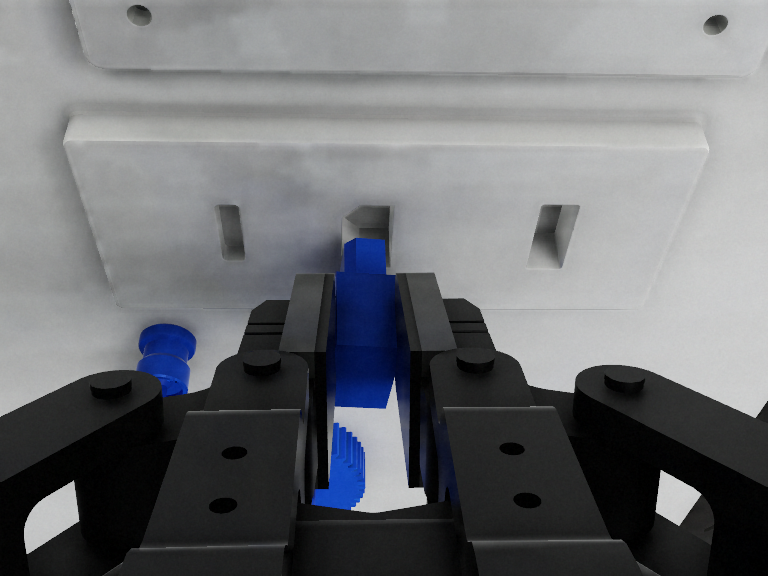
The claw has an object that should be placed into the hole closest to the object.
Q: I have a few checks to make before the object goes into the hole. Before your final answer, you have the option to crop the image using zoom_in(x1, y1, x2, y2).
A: zoom_in(170, 150, 460, 440)
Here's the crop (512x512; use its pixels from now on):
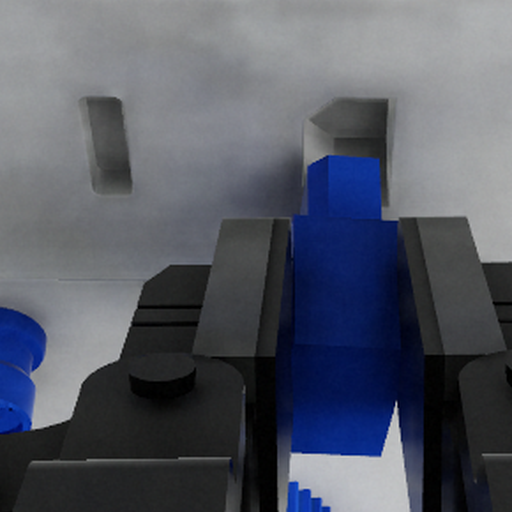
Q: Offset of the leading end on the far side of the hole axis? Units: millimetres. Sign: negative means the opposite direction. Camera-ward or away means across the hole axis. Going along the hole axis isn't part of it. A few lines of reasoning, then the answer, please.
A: Leading end at [335, 203], hole at [348, 155]
Gap along the axis ≈ 4.0 mm
Pushed straight in, it lands at [335, 176]
Its miss has a component of 21.3 px to the far side
Scale that way ≈ 5.73 px/mm
Offset = 21.3 / 5.73 = 3.7 mm
So: 3.7
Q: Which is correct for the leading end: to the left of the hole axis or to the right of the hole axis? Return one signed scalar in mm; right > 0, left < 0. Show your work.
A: Leading end at [335, 203], hole at [348, 155]
Gap along the axis ≈ 4.0 mm
Pushed straight in, it lands at [335, 176]
Its miss has a component of 13.0 px left
Scale that way ≈ 8.74 px/mm
Offset = 13.0 / 8.74 = 1.5 mm
So: -1.5
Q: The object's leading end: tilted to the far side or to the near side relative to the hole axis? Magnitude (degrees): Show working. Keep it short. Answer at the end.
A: If it were straight, the object would be seen about 50° from end-on
It's seen about 51° from end-on
Its rear end leans 51 - 50 = 1° to the far side, so its leading end points to the near side
So: Near side, 1°
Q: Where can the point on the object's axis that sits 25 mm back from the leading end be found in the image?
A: [339, 389]
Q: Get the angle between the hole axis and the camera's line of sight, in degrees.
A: 49°
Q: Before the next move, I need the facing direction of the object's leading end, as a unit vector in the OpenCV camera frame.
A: [-0.03, -0.79, 0.61]
